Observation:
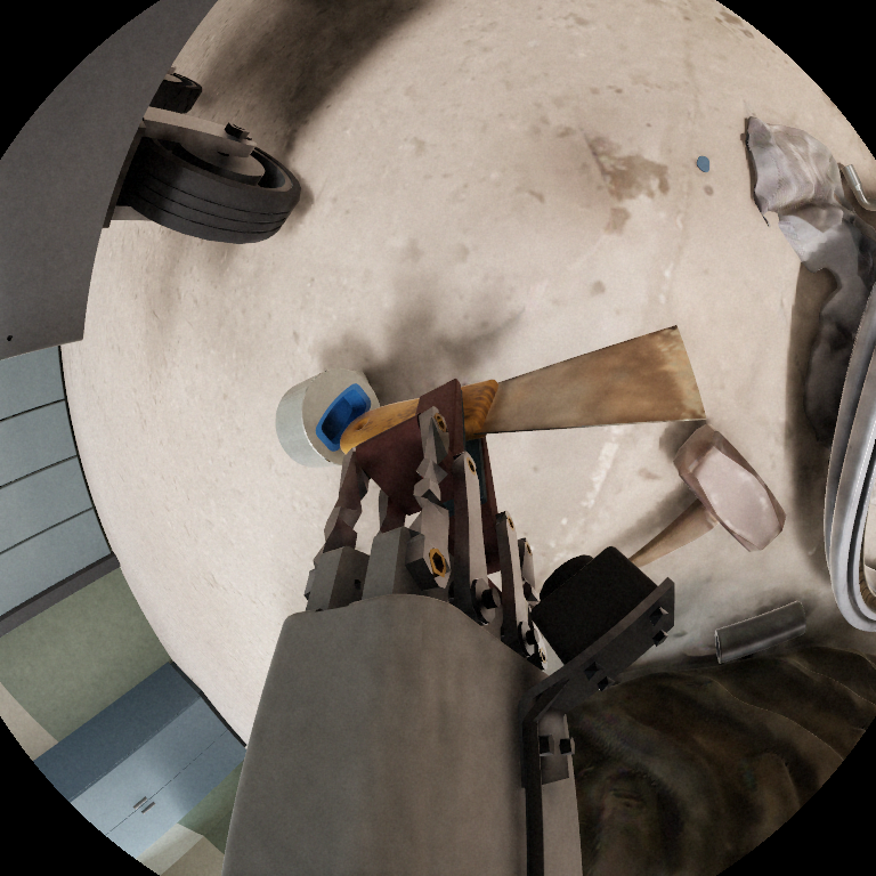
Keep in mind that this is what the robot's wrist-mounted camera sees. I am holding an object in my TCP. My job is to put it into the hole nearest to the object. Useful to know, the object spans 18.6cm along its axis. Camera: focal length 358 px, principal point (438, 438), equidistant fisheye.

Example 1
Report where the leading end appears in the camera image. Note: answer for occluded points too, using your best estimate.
(352, 438)

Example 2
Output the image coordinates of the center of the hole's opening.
(344, 416)

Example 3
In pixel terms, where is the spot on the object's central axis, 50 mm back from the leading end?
(410, 424)

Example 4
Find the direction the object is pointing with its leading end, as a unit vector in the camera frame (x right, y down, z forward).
[-0.78, 0.15, 0.61]

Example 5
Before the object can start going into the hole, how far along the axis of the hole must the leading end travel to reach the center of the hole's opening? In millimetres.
7 mm

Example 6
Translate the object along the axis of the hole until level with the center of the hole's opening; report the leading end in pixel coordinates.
(346, 439)

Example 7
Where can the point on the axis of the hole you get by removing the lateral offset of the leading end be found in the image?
(351, 414)

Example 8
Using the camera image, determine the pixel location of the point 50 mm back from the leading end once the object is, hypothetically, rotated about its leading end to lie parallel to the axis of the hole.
(408, 429)

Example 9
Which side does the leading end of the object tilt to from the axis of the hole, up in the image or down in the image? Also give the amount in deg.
Down, 2°

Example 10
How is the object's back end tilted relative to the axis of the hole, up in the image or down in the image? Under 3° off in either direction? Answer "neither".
neither

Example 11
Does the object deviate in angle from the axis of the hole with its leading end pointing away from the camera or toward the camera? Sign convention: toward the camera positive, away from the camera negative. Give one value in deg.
3

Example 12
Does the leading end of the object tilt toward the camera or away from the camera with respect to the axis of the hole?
Toward

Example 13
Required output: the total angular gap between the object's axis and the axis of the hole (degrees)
4°
